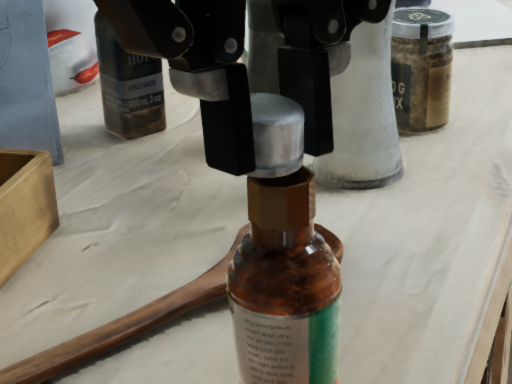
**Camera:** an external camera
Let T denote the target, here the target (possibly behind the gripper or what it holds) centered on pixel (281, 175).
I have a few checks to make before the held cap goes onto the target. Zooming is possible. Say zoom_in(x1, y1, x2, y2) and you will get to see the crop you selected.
zoom_in(180, 40, 350, 210)
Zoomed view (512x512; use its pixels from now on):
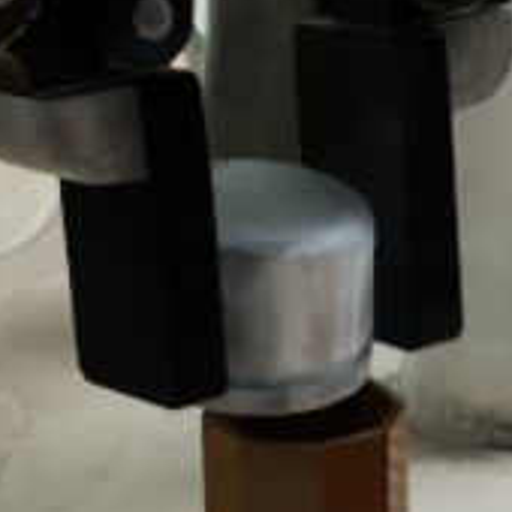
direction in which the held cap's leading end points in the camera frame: [-0.06, 0.88, 0.47]
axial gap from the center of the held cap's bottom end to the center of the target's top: 5 mm
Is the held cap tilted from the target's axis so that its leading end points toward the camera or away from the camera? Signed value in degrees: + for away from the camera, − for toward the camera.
4
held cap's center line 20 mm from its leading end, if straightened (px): (241, 198)
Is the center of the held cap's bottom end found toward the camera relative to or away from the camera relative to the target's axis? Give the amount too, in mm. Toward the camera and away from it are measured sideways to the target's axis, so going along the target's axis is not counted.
away, 4 mm
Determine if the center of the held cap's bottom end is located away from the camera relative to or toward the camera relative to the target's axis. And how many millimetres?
away, 4 mm
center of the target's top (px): (304, 407)
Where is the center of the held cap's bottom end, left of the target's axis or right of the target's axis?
left
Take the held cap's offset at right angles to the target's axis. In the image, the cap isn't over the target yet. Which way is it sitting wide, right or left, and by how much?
Left, 7 mm
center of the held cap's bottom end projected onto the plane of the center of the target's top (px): (247, 396)
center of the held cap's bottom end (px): (246, 358)
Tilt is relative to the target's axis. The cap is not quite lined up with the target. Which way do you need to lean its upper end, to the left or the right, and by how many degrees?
To the left, 5°
